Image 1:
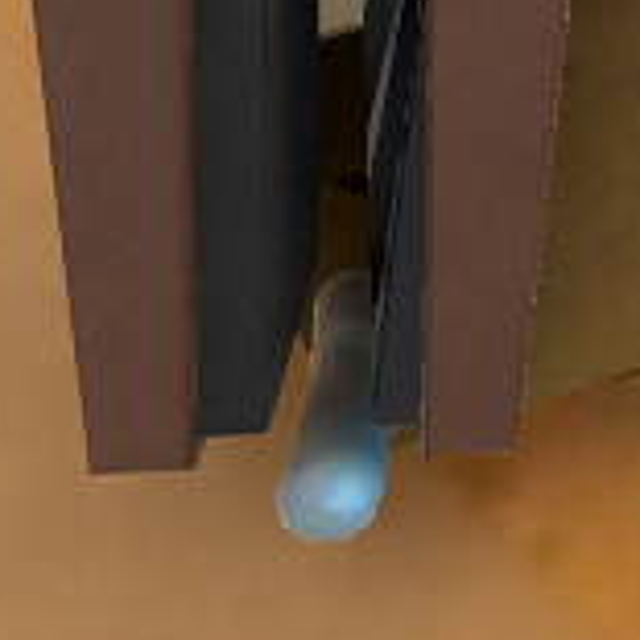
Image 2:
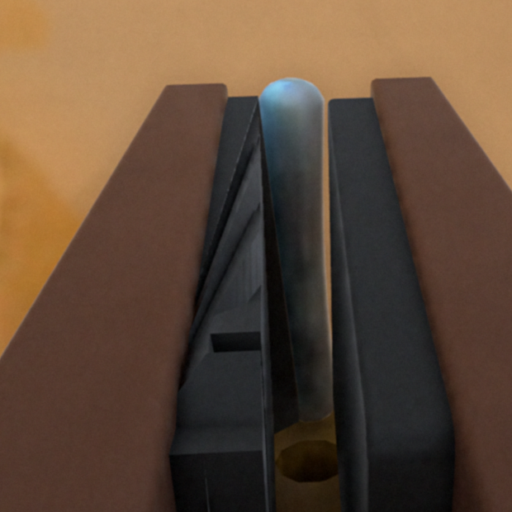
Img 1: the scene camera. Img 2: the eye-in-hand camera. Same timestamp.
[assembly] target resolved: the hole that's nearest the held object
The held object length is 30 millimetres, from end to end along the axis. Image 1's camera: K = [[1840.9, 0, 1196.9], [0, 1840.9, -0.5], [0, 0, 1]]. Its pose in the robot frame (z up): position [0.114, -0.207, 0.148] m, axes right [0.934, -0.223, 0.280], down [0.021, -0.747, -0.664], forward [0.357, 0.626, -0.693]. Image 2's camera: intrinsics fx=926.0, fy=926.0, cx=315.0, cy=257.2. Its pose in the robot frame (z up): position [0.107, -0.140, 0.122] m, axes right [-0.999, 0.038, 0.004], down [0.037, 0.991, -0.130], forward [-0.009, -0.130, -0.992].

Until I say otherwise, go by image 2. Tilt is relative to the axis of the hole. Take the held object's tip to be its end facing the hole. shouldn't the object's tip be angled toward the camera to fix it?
yes

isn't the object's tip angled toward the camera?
no

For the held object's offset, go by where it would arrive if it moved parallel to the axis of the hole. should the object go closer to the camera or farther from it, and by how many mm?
closer to the camera, 5.1 mm

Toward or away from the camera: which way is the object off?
Away from the camera

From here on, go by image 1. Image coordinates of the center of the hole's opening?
[360, 215]

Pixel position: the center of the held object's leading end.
[357, 297]

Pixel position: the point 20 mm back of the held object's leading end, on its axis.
[338, 424]

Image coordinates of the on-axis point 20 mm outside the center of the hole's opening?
[334, 354]

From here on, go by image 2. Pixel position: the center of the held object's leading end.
[311, 413]

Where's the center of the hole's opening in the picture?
[311, 460]

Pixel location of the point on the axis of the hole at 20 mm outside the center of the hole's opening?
[303, 240]

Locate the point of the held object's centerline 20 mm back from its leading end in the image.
[298, 209]

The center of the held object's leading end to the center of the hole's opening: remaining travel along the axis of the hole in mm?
1.1 mm

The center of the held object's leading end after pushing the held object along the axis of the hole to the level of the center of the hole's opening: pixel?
[311, 423]

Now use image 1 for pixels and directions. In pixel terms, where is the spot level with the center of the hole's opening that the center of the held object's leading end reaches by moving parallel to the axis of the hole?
[358, 290]
